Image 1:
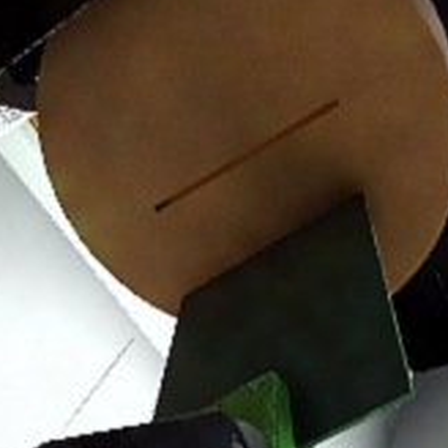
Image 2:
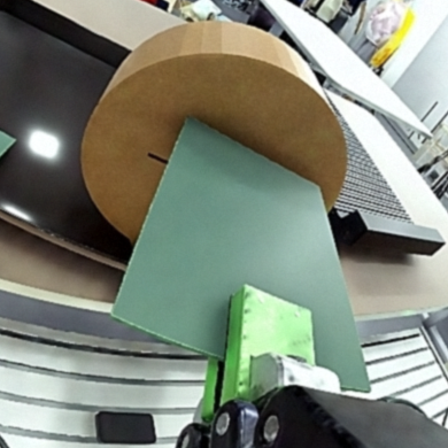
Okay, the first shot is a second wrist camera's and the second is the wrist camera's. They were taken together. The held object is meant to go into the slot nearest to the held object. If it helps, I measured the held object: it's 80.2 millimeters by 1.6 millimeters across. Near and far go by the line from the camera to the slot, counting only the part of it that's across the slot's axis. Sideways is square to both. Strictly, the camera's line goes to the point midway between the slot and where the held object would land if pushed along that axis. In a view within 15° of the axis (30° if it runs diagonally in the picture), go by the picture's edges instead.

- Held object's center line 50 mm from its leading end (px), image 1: (266,315)
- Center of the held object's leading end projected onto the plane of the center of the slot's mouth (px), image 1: (272,239)

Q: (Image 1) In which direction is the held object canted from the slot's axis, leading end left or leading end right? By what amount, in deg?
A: Left, 8°

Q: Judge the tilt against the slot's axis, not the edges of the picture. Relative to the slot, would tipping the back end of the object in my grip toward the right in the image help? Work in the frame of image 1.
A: No

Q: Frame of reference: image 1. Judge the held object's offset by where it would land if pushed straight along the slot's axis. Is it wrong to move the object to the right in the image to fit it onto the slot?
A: Yes

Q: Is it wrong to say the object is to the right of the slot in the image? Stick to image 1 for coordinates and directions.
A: No

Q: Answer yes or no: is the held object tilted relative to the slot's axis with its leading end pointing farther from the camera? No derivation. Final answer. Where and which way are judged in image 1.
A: Yes

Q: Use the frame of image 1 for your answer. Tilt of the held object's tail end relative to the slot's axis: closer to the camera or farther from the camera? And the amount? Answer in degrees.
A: Closer, 5°
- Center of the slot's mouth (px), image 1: (240,159)

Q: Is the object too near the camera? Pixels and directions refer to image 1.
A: No

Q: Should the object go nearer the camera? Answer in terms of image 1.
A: Yes
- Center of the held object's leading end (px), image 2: (256,154)
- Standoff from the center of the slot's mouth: 5.9 mm
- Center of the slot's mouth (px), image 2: (214,182)
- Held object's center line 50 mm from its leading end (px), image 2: (256,213)
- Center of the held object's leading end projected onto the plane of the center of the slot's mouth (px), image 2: (255,147)
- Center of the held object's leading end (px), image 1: (269,246)
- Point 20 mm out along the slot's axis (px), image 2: (214,207)
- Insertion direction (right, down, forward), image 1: [0.17, -0.54, 0.83]
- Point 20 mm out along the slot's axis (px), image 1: (227,179)

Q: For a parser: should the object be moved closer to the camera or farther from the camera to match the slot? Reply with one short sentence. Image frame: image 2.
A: It should be moved farther from the camera.

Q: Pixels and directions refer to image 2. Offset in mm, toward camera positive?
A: 22.9 mm
